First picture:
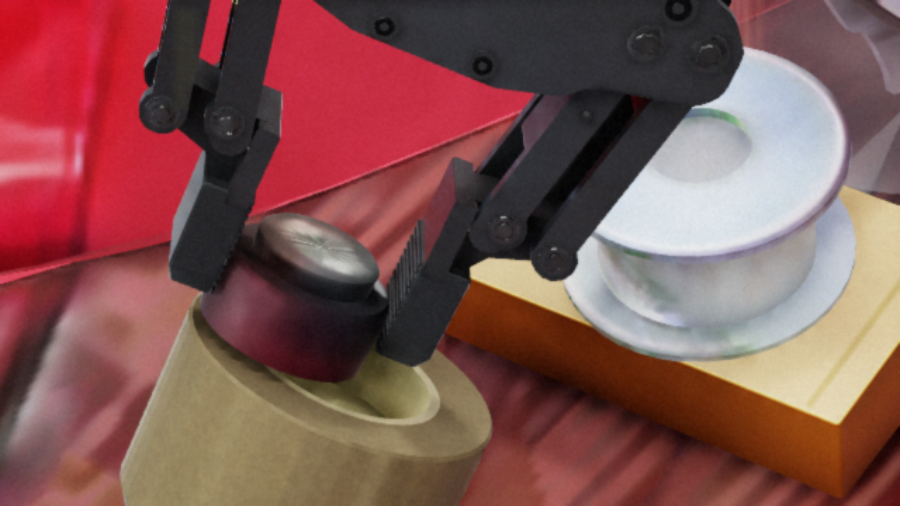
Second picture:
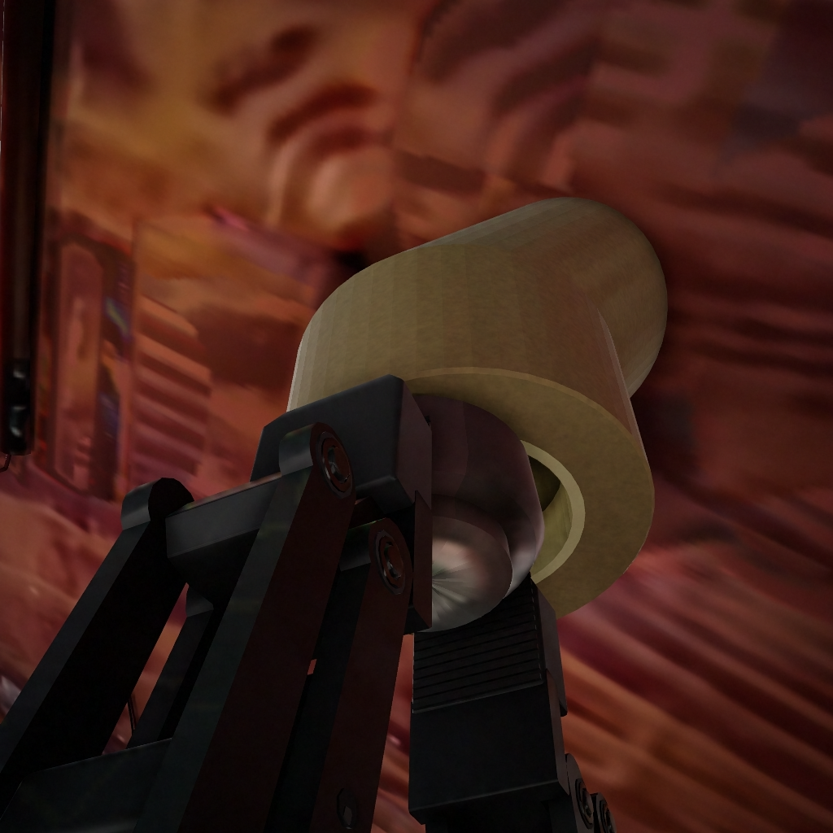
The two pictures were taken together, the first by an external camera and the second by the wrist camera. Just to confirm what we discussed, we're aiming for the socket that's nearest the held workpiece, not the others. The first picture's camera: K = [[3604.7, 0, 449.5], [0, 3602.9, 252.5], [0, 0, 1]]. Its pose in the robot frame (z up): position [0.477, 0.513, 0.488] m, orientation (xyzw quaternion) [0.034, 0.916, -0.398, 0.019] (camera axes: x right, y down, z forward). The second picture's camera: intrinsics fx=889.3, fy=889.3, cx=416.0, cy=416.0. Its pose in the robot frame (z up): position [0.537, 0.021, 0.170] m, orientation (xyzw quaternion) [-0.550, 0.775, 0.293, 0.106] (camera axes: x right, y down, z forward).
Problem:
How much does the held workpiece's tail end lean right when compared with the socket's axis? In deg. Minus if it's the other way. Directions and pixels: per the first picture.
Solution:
1
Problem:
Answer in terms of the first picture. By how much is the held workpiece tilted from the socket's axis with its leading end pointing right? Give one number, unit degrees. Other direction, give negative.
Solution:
-1
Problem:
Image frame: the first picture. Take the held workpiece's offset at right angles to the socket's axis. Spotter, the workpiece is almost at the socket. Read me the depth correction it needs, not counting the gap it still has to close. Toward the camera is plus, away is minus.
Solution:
-2.6 mm
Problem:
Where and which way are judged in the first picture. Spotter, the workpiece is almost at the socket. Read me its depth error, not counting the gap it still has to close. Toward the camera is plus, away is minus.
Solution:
+2.6 mm
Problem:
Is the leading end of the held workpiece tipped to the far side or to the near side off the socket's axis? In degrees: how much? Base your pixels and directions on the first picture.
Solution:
0°
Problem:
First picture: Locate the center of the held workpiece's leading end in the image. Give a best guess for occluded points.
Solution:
(280, 333)
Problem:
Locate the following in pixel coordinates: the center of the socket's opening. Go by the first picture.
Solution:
(343, 366)
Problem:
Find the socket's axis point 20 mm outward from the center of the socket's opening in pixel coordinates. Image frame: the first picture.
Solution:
(389, 263)
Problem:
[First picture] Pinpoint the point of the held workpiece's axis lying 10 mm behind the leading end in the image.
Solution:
(304, 282)
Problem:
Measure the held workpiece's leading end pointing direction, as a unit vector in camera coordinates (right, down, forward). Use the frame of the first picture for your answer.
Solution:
[-0.41, 0.84, 0.36]
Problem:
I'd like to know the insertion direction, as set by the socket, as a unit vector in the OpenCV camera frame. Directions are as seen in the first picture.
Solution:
[-0.39, 0.85, 0.36]
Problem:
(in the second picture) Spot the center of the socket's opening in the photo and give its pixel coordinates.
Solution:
(461, 523)
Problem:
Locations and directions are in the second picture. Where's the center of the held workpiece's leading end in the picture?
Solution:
(422, 479)
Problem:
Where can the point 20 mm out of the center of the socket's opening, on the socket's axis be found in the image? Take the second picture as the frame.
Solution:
(466, 641)
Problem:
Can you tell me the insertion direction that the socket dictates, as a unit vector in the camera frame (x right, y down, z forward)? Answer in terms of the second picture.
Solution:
[0.01, -0.63, 0.77]
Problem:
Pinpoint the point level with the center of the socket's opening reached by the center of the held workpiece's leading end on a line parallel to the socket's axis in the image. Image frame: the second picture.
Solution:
(422, 469)
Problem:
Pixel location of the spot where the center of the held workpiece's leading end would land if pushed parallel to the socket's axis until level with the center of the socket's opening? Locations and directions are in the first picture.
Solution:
(276, 343)
